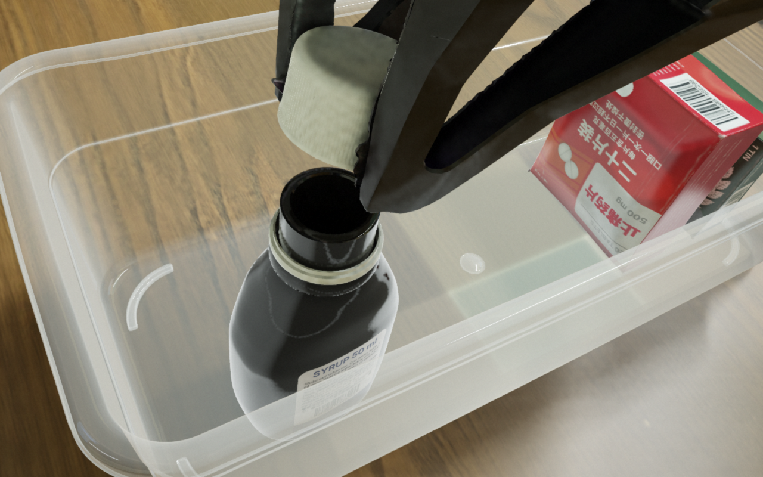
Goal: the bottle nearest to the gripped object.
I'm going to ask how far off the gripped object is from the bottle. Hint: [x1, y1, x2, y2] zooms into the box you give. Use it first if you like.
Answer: [180, 0, 560, 380]
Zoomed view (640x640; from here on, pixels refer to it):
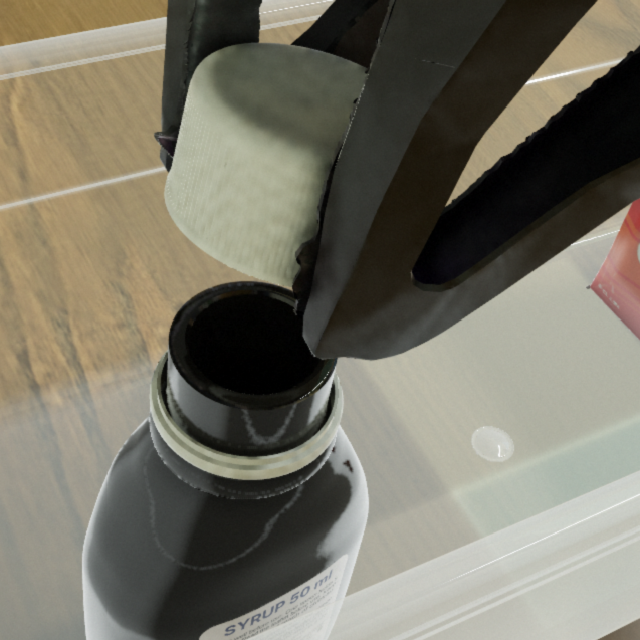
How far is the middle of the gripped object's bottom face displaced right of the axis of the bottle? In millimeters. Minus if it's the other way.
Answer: 1.7
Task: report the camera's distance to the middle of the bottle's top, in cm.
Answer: 15.4 cm
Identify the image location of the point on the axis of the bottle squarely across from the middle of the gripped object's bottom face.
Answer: (273, 199)
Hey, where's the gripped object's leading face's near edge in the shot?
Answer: (279, 287)
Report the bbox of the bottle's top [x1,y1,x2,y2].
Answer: [168, 278, 338, 408]
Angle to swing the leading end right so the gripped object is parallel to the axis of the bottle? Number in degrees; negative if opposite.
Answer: 7
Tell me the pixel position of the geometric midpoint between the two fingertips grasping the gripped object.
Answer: (274, 266)
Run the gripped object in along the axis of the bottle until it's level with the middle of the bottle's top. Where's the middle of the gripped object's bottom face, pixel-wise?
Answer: (264, 357)
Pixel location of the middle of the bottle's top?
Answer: (254, 340)
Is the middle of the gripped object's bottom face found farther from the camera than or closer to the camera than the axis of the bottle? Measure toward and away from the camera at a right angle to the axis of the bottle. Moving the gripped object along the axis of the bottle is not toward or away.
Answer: Closer
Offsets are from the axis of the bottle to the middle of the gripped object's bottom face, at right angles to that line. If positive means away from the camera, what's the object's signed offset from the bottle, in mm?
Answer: -2.8 mm
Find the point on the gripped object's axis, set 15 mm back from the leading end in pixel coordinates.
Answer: (317, 106)
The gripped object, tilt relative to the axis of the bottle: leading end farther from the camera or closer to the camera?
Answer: Closer
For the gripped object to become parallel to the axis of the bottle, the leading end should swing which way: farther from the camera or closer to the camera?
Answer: Farther
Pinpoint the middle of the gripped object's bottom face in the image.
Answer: (285, 217)
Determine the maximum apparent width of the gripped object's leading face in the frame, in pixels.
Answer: 244 px
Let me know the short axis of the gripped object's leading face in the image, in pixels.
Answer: 126 px
